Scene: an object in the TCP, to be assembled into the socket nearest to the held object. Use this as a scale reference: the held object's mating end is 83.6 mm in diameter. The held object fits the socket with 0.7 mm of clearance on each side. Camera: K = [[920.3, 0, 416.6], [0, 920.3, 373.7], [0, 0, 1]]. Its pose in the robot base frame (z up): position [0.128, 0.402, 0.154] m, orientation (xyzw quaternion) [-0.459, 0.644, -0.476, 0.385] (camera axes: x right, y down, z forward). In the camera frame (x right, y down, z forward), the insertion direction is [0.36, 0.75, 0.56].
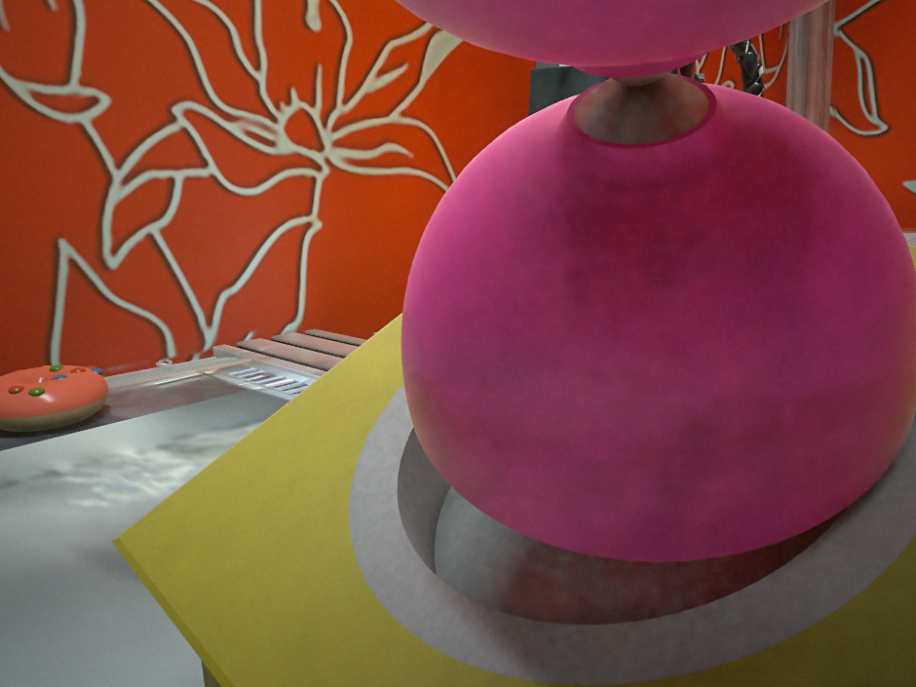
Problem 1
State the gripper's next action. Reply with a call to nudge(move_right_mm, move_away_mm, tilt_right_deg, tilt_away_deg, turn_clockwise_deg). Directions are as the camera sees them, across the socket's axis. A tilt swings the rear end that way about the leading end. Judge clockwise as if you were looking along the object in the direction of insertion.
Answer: nudge(-8.3, -1.8, -10, 8, 0)
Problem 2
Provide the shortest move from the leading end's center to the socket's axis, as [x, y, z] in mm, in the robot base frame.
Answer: [1.6, 7.8, -3.1]
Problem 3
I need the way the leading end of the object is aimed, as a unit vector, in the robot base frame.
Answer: [0.43, -0.27, -0.86]
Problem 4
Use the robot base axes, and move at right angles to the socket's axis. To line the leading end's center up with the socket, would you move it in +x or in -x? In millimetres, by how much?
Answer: +x, 1.6 mm
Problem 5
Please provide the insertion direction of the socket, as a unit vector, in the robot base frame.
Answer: [0.25, -0.40, -0.88]
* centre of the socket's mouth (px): (616, 424)
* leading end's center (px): (645, 356)
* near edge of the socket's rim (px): (670, 614)
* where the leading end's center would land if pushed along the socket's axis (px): (660, 404)
